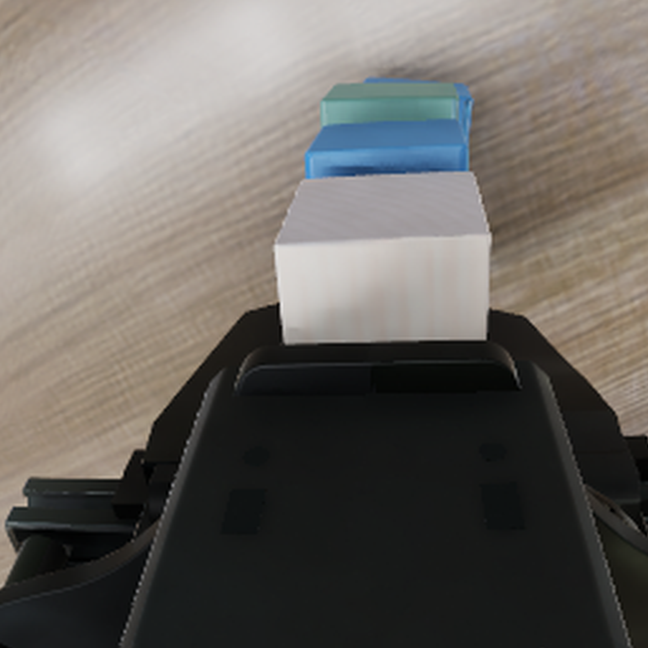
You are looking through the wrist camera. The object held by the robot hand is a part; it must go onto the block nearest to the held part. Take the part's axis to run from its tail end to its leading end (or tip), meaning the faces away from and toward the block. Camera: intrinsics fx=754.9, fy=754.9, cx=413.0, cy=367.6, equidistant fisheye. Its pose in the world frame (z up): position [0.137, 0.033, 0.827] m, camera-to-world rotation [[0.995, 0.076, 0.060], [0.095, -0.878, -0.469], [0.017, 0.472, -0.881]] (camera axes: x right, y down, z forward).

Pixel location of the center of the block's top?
(391, 307)

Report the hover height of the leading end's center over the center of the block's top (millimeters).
4.6 mm

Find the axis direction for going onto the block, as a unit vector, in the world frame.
[0.00, 0.00, -1.00]

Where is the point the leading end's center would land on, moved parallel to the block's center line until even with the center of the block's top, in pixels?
(391, 317)

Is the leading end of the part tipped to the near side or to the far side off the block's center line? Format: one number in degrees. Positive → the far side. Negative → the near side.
-4

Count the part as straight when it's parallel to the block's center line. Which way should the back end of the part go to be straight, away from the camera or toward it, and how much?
Toward the camera, 4 degrees.

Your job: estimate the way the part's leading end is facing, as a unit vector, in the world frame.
[0.00, 0.07, -1.00]

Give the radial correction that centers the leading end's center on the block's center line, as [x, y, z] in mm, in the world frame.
[-0.2, 2.0, 0.0]

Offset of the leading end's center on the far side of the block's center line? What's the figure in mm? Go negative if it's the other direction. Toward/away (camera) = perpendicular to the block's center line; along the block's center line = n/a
2.1

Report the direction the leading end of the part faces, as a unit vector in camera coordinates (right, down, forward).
[-0.01, -0.53, 0.85]

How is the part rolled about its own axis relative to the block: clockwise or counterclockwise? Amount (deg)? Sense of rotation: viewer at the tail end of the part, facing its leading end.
0 degrees

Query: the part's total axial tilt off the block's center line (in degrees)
4 degrees
